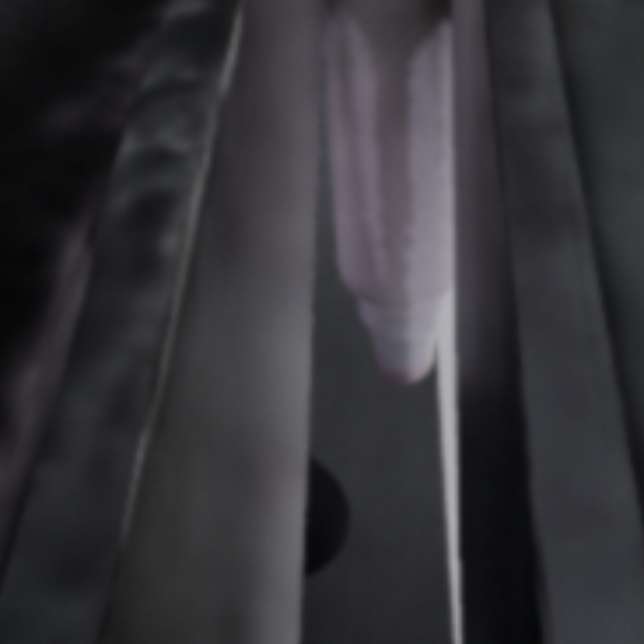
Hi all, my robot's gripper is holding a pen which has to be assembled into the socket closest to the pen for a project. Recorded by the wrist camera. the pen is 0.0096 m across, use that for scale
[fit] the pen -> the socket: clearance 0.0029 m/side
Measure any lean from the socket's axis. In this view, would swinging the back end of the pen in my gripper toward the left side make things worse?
Yes

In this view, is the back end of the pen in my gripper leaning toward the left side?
Yes

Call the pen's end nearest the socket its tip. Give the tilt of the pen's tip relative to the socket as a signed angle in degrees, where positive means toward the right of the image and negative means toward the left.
+10°

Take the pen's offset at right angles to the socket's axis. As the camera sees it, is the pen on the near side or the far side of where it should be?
the far side

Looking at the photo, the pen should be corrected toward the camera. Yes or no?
Yes

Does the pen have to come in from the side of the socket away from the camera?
Yes

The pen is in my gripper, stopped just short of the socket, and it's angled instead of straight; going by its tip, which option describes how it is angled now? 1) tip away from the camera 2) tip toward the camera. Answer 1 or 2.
1

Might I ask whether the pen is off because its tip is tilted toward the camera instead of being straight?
No

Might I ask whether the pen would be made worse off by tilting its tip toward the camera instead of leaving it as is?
No

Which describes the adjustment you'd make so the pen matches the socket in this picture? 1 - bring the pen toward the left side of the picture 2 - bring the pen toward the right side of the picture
1
